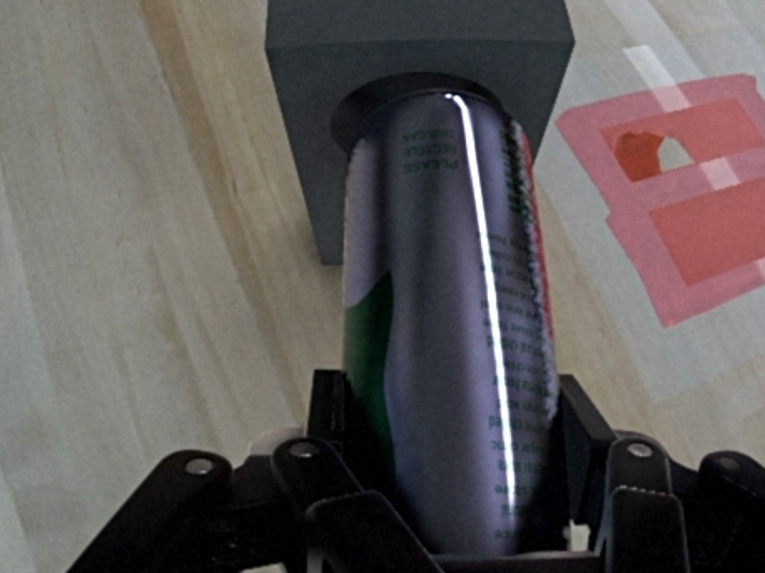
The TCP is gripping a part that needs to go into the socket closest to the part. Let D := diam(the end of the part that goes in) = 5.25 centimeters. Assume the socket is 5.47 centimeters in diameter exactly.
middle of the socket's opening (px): [418, 126]
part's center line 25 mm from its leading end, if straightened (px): [443, 213]
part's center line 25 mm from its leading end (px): [441, 206]
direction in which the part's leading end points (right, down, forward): [0.00, -0.94, 0.33]
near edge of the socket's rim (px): [412, 72]
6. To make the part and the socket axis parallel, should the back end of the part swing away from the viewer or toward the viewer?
away
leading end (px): [436, 140]
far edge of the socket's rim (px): [422, 170]
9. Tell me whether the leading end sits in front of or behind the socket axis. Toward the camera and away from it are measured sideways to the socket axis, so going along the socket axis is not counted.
in front
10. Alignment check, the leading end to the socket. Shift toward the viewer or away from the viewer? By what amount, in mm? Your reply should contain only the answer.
7.2 mm away
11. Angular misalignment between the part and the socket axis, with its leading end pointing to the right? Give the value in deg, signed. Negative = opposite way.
+1
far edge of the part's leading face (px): [439, 186]
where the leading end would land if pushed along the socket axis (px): [434, 111]
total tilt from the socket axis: 9°
